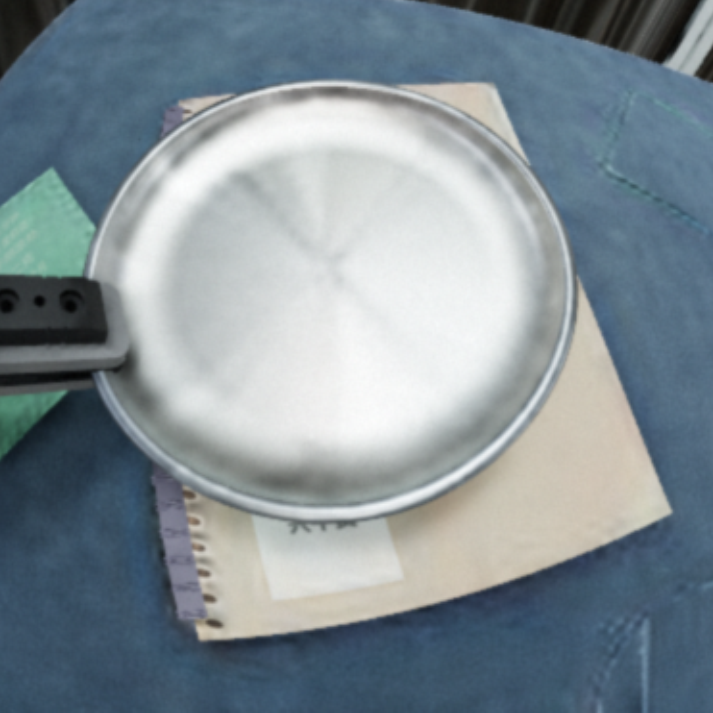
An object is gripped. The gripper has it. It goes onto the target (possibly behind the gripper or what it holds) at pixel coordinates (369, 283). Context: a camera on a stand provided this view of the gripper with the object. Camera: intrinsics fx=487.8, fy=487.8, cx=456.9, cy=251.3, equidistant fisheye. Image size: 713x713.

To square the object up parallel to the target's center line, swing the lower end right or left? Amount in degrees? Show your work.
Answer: Lower end at [329, 268]
10 mm back along its center line: [327, 248]
If it were straight, that would be at [329, 248]
The difference has a component of 2.1 px left
At about 3.74 px/mm, that's 2.1 / 3.74 = 0.6 mm
Its upper end leans asin(0.6 / 10) = 3° that way, so its lower end points right
Final answer: 3° left

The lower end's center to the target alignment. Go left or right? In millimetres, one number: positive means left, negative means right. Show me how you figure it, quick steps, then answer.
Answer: Lower end at [329, 268], target at [369, 283]
Gap along the axis ≈ 19.4 mm
Pushed straight on, it lands at [329, 299]
Its miss has a component of 39.0 px left
Scale that way ≈ 3.11 px/mm
Offset = 39.0 / 3.11 = 12.5 mm
Final answer: -12.5

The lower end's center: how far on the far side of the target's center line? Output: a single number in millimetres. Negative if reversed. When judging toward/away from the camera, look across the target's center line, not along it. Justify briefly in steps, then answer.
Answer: Lower end at [329, 268], target at [369, 283]
Gap along the axis ≈ 19.4 mm
Pushed straight on, it lands at [329, 299]
Its miss has a component of 20.0 px to the near side
Scale that way ≈ 2.75 px/mm
Offset = 20.0 / 2.75 = 7.3 mm
Final answer: -7.3
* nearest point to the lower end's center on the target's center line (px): [374, 250]
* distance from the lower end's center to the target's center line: 14.5 mm
